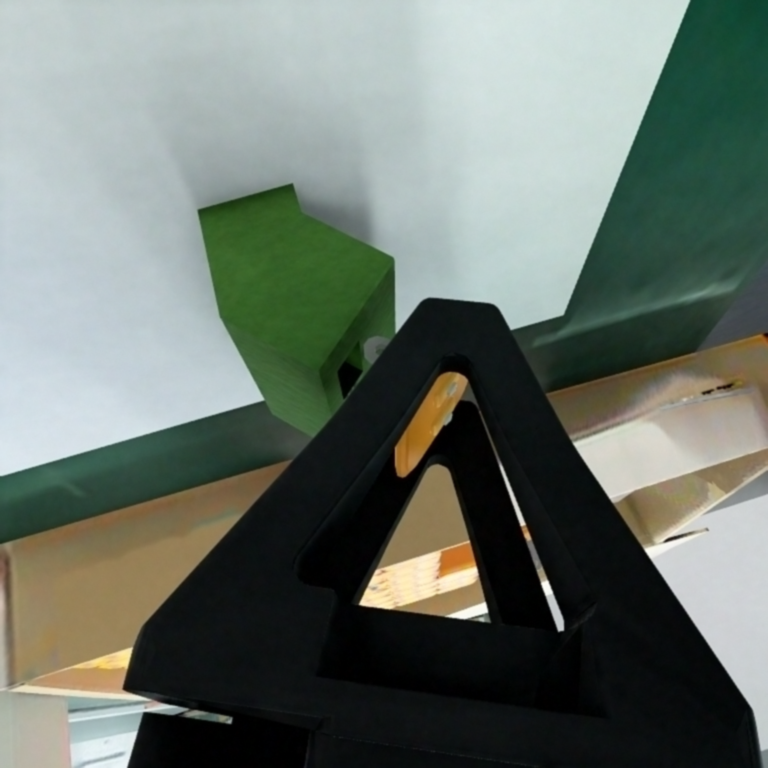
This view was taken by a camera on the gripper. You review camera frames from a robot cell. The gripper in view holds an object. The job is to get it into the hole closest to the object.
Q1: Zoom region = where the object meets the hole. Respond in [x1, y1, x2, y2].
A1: [300, 240, 480, 420]
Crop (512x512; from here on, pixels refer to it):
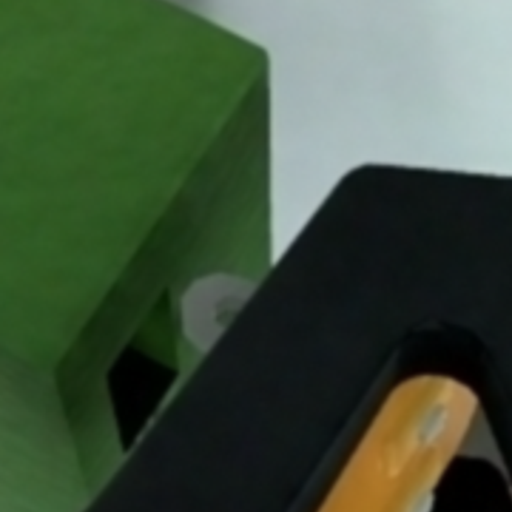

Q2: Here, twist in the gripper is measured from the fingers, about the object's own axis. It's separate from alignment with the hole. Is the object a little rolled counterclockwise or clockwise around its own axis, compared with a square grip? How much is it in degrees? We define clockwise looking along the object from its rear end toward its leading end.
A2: counterclockwise, 1 deg

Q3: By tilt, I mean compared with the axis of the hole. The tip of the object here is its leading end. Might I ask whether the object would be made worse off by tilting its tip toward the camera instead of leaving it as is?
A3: No

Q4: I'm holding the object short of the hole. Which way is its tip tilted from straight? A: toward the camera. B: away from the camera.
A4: B

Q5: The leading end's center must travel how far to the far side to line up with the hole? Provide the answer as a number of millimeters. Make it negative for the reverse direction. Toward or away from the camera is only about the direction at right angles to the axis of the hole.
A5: +9.9

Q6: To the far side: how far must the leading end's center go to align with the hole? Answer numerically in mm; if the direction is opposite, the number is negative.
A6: +9.9

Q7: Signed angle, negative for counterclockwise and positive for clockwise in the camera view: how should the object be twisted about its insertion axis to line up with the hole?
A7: -8°

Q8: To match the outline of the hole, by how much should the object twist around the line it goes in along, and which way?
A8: Anticlockwise, 8°.

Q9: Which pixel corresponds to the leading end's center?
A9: (191, 343)

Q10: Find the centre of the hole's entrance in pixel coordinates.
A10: (145, 374)

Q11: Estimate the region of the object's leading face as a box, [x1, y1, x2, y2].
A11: [167, 264, 213, 416]

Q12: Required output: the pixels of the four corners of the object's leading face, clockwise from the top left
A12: (206, 264), (213, 369), (177, 416), (167, 313)

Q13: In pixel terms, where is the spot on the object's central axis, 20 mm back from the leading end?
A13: (421, 464)

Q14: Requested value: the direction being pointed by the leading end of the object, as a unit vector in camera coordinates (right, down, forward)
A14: [-0.84, -0.45, 0.30]

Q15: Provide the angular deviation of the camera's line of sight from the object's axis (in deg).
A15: 70 deg

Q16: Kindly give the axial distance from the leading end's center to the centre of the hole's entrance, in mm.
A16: 4.8 mm

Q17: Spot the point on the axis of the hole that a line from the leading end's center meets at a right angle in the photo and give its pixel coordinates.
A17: (195, 401)

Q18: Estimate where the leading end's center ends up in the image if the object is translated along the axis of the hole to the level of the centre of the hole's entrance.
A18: (137, 314)

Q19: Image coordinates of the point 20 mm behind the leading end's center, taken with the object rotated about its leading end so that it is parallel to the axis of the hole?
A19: (424, 468)

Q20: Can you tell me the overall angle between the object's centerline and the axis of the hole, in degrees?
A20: 5 deg
